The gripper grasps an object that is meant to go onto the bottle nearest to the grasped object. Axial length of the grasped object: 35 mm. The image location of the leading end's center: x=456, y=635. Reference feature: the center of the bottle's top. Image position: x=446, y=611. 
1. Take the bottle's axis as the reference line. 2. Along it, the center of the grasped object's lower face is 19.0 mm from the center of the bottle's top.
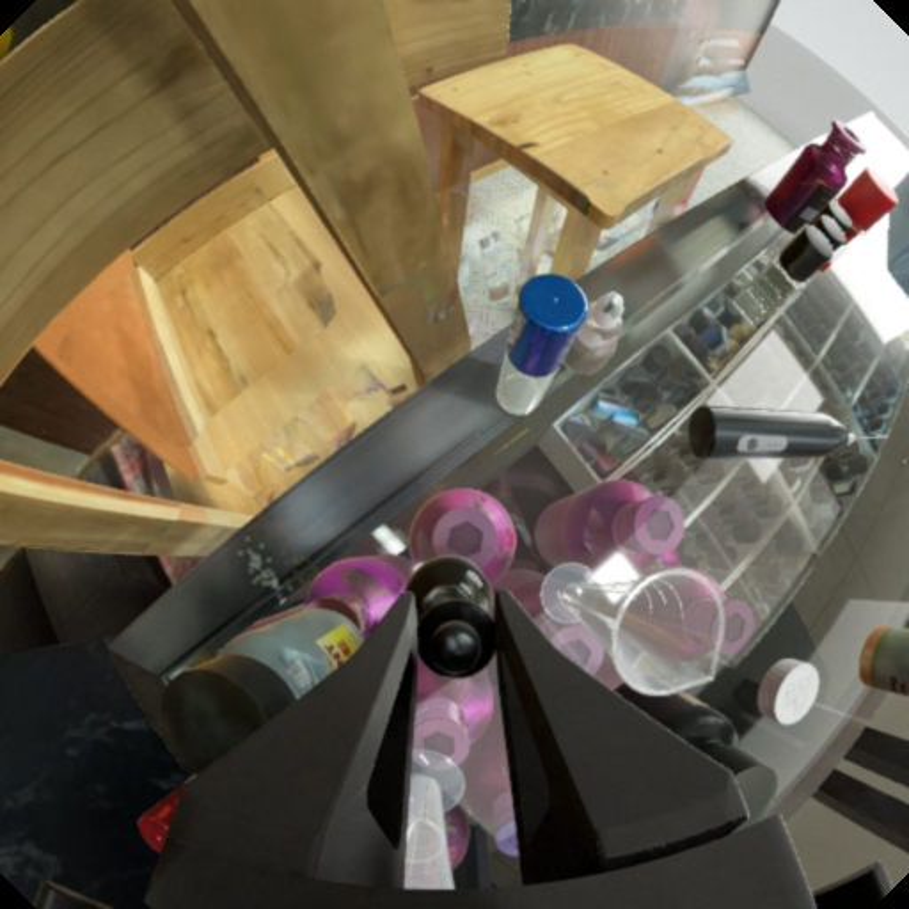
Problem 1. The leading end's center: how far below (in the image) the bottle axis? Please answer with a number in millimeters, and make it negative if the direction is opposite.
4.1
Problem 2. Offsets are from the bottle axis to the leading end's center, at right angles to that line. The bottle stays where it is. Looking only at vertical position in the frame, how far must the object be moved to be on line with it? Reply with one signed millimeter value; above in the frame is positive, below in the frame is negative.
+4.1 mm
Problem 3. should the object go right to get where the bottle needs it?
no
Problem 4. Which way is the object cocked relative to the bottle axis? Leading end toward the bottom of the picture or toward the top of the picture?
down
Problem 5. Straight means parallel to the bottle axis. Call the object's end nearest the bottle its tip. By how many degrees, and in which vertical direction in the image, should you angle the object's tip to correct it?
6° up
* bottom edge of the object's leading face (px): x=456, y=671
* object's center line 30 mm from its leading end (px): x=455, y=649
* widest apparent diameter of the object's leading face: 76 px
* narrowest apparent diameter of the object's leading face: 72 px
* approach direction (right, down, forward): [0.01, 0.21, 0.98]
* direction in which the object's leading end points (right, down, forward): [0.02, 0.31, 0.95]
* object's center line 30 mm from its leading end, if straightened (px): x=456, y=663
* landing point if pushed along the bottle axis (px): x=456, y=623
